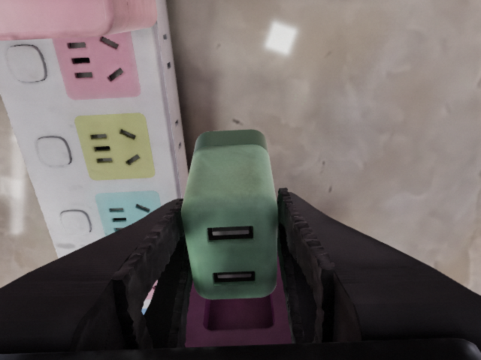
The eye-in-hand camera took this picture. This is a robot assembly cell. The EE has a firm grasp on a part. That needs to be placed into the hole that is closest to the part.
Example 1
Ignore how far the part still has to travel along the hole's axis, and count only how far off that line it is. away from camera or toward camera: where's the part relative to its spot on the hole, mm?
toward camera, 10.3 mm
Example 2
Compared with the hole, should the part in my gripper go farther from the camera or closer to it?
It should go farther from the camera.
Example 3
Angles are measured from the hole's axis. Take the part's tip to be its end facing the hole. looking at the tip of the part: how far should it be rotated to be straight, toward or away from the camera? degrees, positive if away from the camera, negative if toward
-7°
